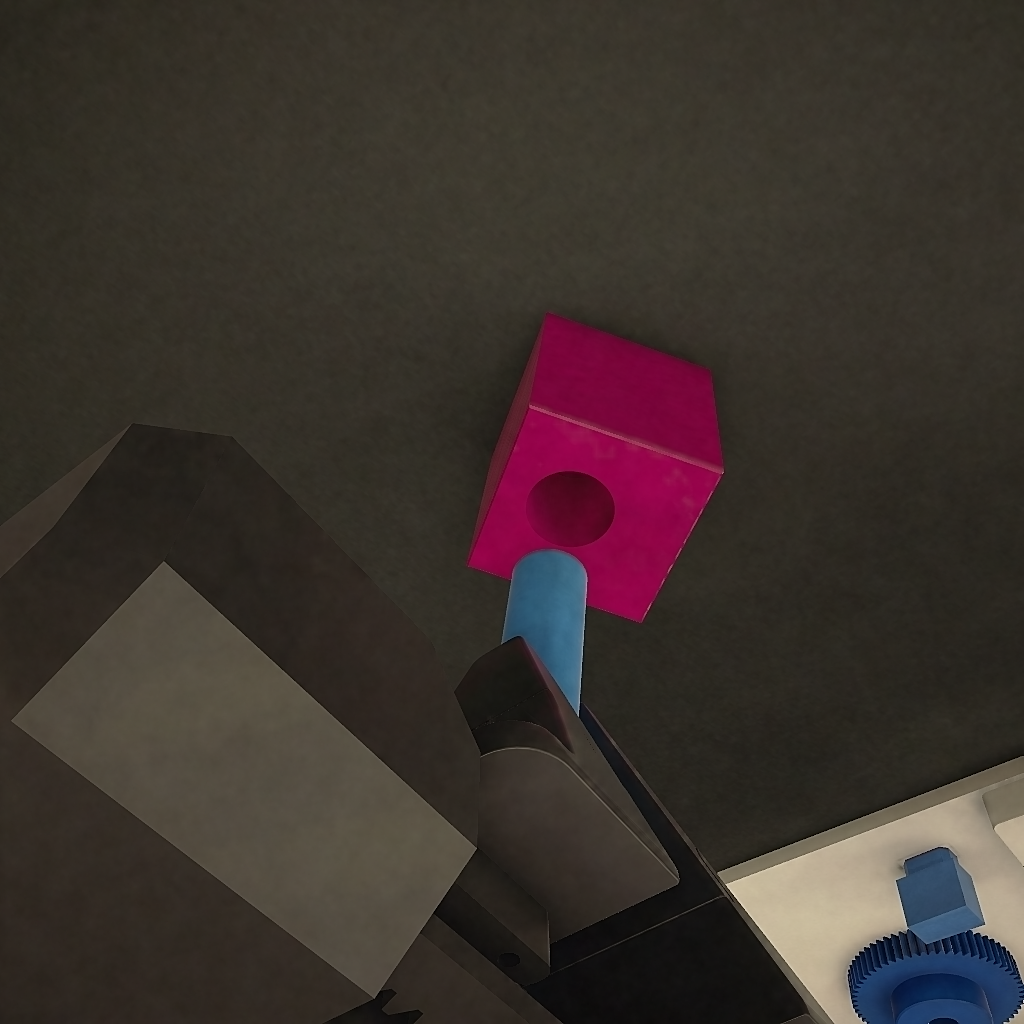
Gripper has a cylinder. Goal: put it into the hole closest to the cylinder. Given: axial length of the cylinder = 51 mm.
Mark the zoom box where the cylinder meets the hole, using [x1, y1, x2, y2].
[410, 360, 730, 680]
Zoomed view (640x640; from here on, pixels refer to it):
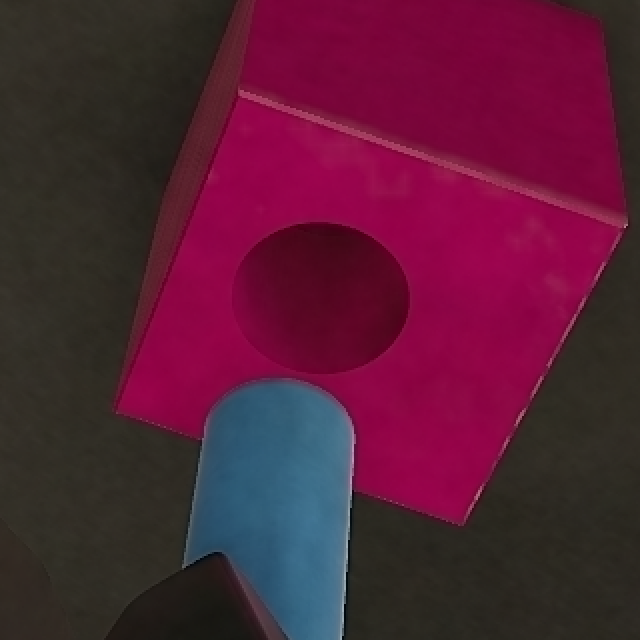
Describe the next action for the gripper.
Move the cylinder 2.7 mm right and 2.6 mm toward the camera. Then push it straight in.
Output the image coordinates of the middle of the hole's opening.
[319, 300]
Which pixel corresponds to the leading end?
[280, 434]
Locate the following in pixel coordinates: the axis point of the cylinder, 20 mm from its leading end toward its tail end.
[266, 562]
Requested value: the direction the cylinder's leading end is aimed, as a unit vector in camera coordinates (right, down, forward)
[0.10, -0.58, 0.81]
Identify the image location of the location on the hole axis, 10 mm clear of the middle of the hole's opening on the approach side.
[314, 350]
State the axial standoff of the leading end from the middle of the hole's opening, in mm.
22.5 mm
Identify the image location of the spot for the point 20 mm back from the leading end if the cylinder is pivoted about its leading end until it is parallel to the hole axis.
[265, 559]
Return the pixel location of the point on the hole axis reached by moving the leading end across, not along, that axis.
[307, 418]
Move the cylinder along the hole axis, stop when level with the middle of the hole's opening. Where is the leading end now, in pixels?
[294, 315]
